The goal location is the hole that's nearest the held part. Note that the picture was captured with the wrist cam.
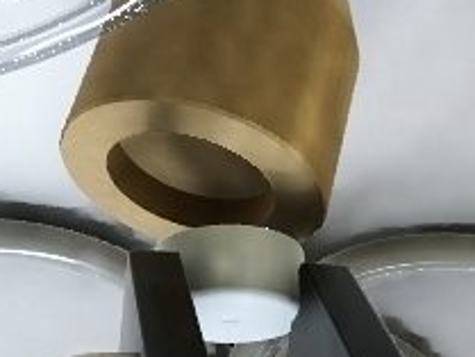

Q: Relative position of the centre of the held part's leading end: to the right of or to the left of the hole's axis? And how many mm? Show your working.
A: Leading end at (228, 254), hole at (189, 183)
Gap along the axis ≈ 7.5 mm
Pushed straight in, it lands at (240, 211)
Its miss has a component of 56.4 px right
Scale that way ≈ 6.71 px/mm
Offset = 56.4 / 6.71 = 8.4 mm
Final answer: right, 8.4 mm
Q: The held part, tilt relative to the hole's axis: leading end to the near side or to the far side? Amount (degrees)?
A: near side, 4°
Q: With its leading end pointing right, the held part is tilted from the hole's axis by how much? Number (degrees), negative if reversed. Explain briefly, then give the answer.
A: Leading end at (228, 254)
10 mm back along its center line: (230, 319)
If it were straight, that would be at (212, 314)
The difference has a component of 19.0 px right
At about 7.09 px/mm, that's 19.0 / 7.09 = 2.7 mm
Its tail end leans asin(2.7 / 10) = 16° that way, so its leading end points left
Final answer: -16
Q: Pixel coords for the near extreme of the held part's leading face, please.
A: (240, 224)
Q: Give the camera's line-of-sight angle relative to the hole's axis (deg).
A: 60°
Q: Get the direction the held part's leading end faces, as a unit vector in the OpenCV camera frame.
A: [0.03, -0.85, 0.52]
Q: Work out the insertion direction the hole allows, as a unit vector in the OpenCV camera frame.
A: [0.30, -0.77, 0.57]
